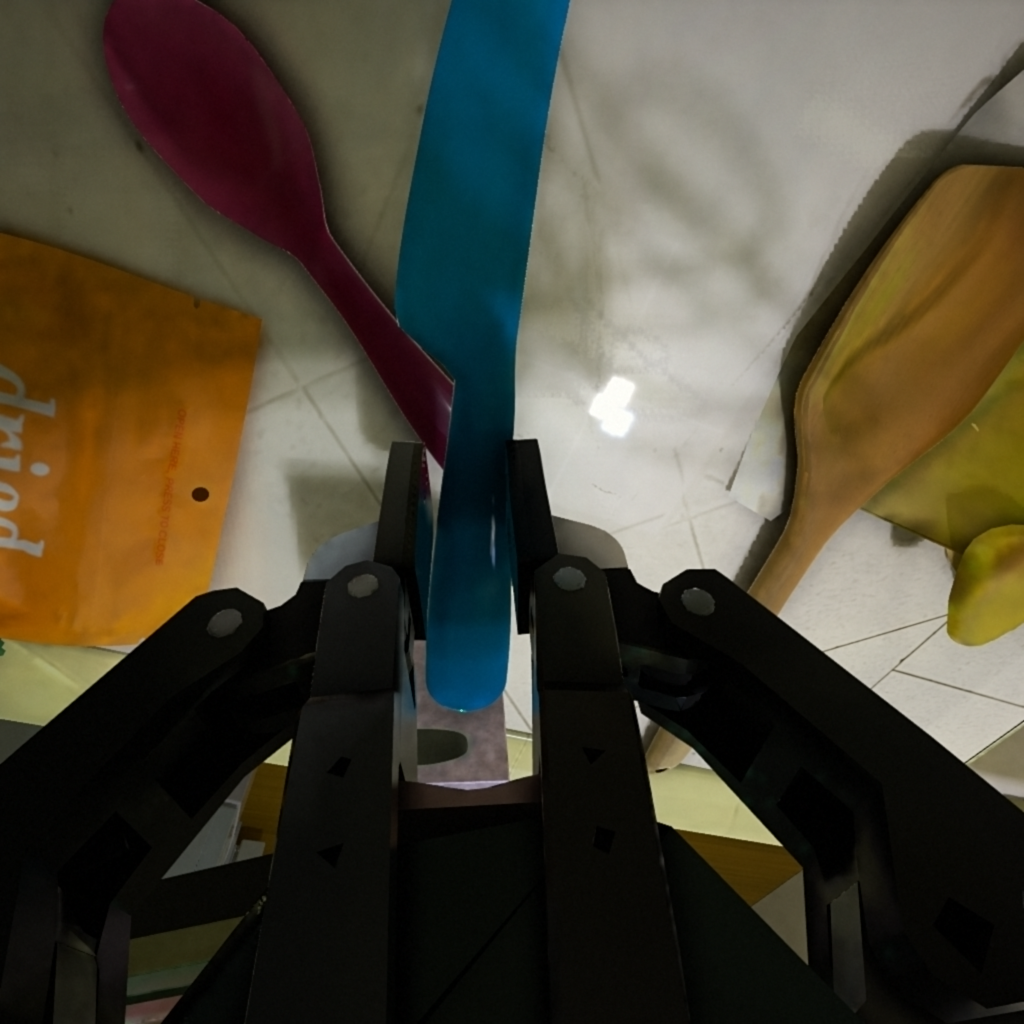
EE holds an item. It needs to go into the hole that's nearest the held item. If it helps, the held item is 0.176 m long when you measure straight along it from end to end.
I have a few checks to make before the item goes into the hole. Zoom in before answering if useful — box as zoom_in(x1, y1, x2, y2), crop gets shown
zoom_in(270, 430, 670, 830)
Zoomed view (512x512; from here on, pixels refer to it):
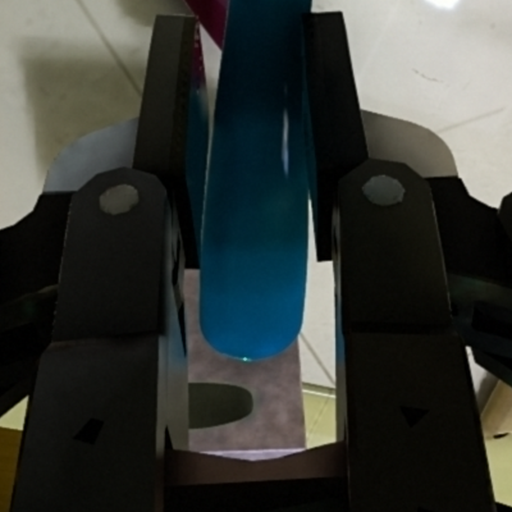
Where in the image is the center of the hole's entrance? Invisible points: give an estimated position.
(194, 405)
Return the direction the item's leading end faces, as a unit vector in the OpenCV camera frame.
[-0.08, 0.85, 0.52]
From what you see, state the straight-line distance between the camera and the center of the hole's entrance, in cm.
18.6 cm
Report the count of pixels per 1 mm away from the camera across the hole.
3.9
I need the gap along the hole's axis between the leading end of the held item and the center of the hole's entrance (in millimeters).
12.7
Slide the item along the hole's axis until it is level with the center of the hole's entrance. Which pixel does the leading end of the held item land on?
(249, 387)
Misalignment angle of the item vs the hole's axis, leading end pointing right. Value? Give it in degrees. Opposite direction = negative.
0
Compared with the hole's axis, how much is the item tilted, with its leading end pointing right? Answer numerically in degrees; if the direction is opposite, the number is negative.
0
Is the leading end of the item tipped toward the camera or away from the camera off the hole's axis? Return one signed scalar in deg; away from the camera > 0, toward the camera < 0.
-4
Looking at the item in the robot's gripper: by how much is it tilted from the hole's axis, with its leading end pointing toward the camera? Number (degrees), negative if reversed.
4
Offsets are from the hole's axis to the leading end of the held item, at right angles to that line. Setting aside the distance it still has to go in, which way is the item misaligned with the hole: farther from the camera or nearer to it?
Farther
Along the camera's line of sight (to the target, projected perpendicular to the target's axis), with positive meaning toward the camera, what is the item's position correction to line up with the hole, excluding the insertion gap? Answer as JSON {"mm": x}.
{"mm": 4.0}
